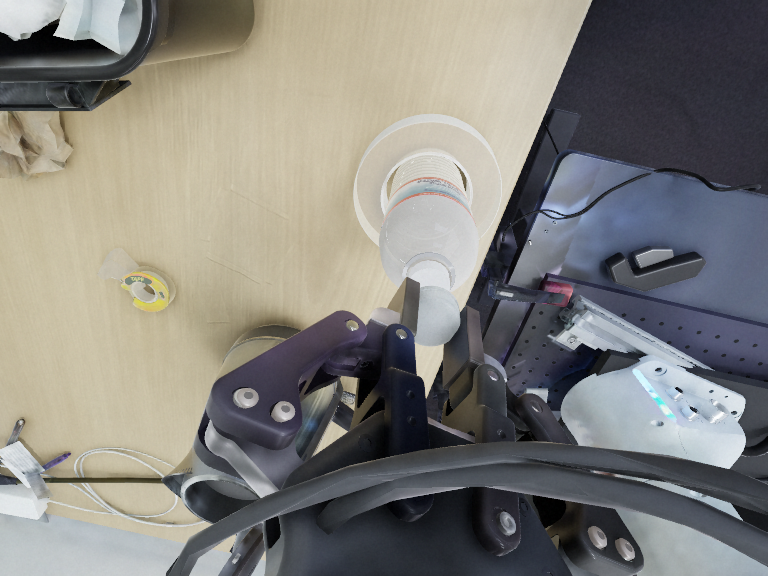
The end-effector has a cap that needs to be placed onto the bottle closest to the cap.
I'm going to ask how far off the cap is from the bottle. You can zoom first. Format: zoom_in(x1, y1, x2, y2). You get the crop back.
zoom_in(360, 240, 480, 360)
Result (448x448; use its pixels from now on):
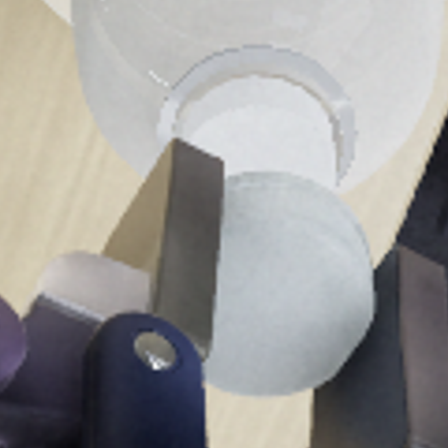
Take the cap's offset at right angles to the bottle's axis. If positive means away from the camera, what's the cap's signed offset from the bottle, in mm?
+2.1 mm
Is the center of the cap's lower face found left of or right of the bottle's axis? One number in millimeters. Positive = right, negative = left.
0.3
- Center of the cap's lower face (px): [261, 265]
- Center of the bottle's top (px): [257, 175]
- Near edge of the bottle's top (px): [256, 105]
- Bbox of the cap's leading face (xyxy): [153, 169, 370, 355]
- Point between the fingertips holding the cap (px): [267, 260]
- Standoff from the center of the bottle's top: 19.5 mm
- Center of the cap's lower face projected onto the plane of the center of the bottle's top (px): [259, 188]
